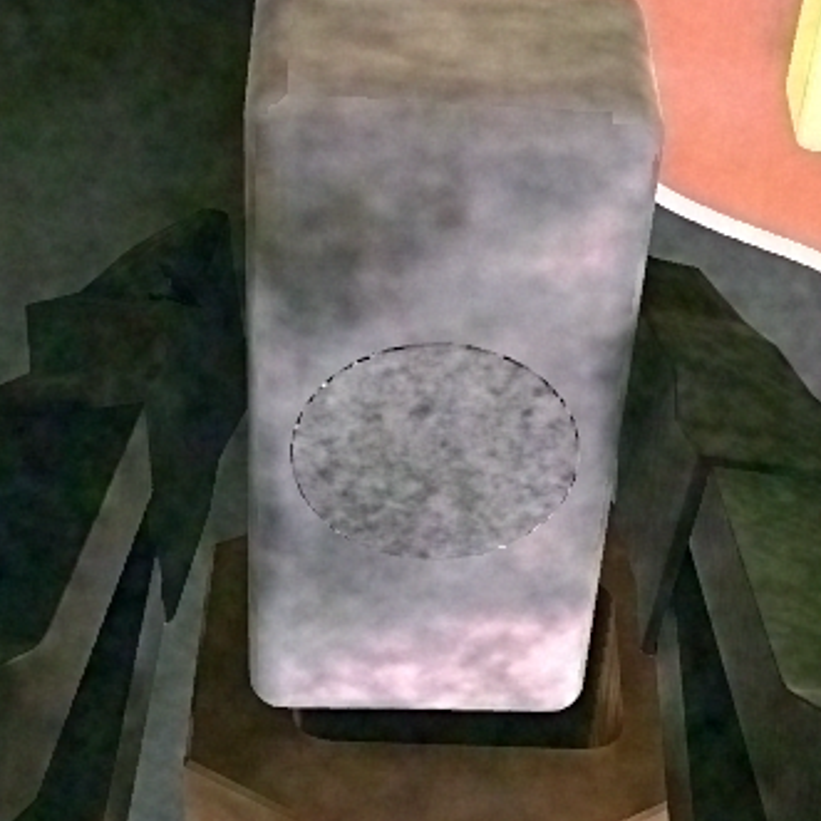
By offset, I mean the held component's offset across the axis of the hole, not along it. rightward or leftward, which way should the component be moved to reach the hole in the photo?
rightward

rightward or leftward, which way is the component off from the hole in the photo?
leftward

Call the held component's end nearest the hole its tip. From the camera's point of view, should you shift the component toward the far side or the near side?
The far side

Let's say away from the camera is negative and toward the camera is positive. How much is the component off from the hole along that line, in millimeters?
+1.8 mm

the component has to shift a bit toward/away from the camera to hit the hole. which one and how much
away, 1.8 mm
